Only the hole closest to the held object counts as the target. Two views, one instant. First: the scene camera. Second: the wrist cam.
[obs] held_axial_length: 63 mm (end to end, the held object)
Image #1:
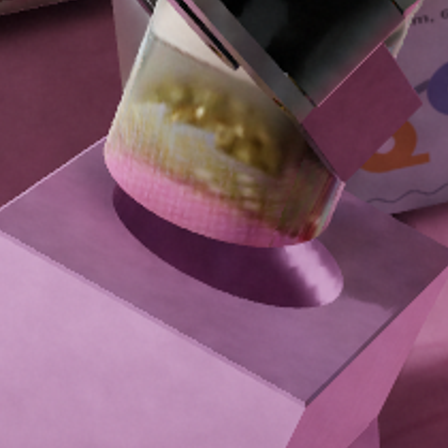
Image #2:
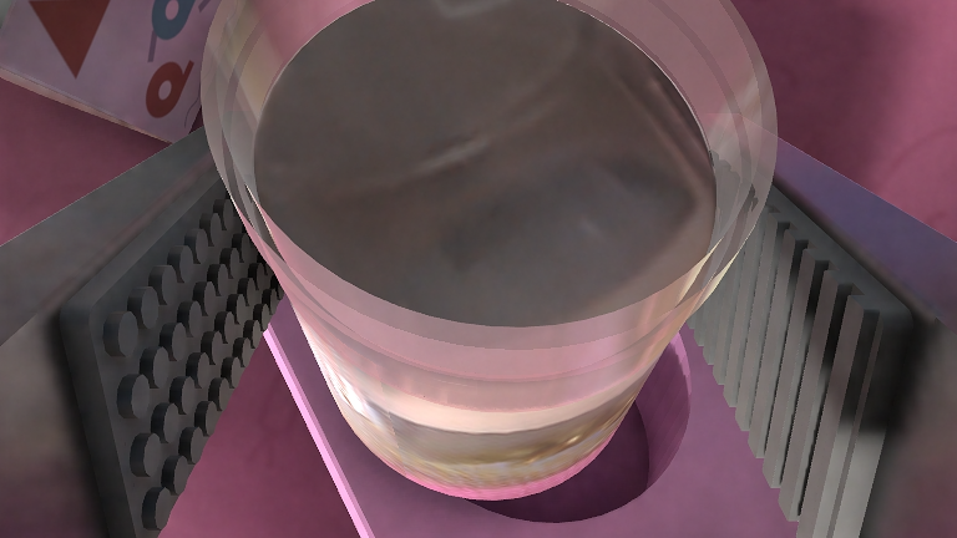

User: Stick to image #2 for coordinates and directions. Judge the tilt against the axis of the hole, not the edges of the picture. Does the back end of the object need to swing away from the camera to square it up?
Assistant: Yes
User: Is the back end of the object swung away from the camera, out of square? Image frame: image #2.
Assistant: No
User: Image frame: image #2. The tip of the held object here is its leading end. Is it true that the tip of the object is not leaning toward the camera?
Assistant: Yes
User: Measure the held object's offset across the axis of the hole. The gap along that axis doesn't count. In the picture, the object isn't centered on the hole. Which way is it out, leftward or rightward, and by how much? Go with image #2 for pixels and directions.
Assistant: Leftward, 9.6 mm
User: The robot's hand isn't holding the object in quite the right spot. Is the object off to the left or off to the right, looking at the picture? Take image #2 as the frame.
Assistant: It's off to the left.
